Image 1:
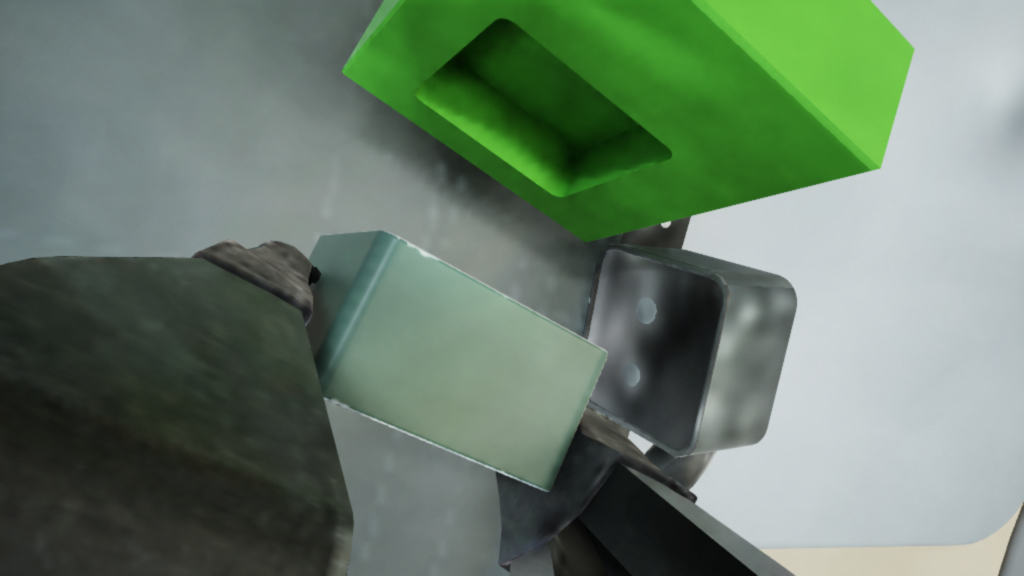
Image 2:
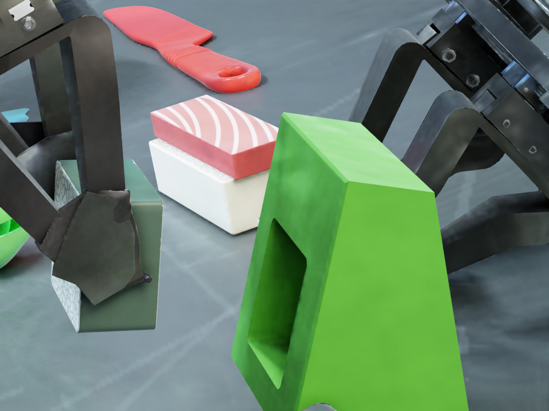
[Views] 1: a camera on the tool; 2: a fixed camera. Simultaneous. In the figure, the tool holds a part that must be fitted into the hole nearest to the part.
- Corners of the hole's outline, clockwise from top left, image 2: (272, 215), (308, 260), (279, 392), (246, 340)
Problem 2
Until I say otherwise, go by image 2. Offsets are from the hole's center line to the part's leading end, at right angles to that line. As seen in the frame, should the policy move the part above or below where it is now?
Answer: Below
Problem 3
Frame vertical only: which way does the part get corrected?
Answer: Toward the bottom
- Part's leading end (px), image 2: (144, 242)
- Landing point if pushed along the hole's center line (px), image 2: (280, 259)
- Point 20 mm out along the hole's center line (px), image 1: (492, 213)
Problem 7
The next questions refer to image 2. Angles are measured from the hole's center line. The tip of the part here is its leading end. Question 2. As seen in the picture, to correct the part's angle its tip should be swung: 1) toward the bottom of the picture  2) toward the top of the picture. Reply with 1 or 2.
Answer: 1
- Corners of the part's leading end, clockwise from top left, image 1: (318, 233), (386, 226), (616, 354), (500, 328)
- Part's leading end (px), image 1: (456, 289)
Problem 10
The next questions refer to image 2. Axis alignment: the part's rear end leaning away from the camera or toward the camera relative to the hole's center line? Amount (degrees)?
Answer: 1° toward
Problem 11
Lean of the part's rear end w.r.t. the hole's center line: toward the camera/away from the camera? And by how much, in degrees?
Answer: 1° toward
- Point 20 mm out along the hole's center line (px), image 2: (205, 293)
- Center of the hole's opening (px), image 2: (276, 301)
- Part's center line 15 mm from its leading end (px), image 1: (413, 379)
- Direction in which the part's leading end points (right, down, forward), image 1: [0.41, -0.90, 0.16]
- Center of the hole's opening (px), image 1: (535, 122)
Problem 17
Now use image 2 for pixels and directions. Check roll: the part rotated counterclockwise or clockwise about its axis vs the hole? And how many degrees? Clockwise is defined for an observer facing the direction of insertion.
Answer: 2° clockwise
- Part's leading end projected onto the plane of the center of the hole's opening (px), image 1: (551, 89)
